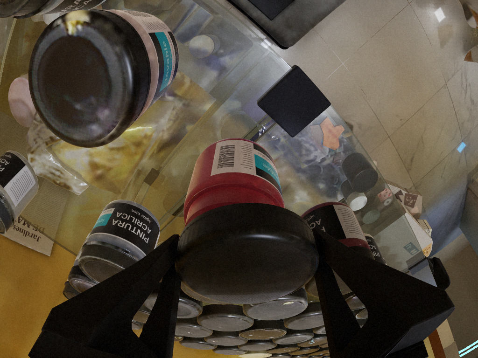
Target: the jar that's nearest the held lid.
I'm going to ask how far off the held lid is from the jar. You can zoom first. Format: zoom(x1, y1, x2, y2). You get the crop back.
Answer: zoom(160, 90, 390, 320)
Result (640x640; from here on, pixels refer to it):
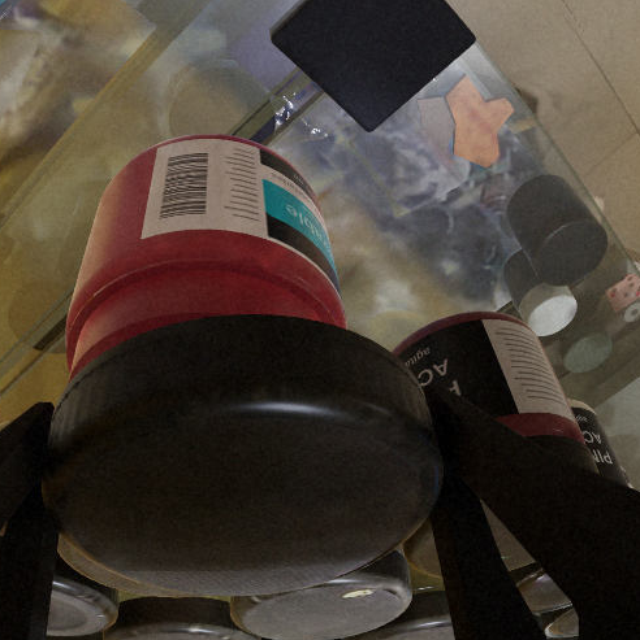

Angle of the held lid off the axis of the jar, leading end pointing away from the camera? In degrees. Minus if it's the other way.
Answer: 0.7

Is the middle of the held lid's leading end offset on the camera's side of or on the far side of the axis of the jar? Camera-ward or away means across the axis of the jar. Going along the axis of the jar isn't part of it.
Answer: camera's side

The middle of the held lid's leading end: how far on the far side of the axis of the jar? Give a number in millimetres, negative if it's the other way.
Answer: -14

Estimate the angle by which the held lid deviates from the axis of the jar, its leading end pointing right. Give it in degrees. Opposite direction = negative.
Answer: -1.4

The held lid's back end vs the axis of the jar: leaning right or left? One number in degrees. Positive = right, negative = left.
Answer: 1.4

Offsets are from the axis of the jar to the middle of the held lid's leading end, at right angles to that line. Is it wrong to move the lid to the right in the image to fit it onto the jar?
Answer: Yes

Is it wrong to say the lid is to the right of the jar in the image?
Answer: No

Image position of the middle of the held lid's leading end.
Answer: [241, 454]

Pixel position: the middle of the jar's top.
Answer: [204, 413]

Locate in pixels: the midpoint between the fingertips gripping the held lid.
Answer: [240, 422]

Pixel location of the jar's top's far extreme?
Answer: [206, 487]

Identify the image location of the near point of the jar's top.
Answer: [201, 311]

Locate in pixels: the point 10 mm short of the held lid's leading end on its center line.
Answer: [243, 500]

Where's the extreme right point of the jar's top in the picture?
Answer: [342, 412]

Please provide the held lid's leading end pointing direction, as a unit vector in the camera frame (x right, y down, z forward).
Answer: [-0.02, -0.59, 0.81]

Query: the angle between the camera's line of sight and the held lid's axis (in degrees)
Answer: 54.4

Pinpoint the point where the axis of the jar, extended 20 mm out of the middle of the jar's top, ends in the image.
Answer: [202, 490]

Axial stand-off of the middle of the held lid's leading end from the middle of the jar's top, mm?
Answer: 21 mm

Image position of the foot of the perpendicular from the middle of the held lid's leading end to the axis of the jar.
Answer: [202, 494]

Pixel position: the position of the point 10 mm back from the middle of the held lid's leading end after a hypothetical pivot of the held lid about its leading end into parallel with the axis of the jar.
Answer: [242, 500]

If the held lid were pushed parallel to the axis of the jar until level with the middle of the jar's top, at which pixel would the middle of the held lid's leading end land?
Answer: [239, 370]
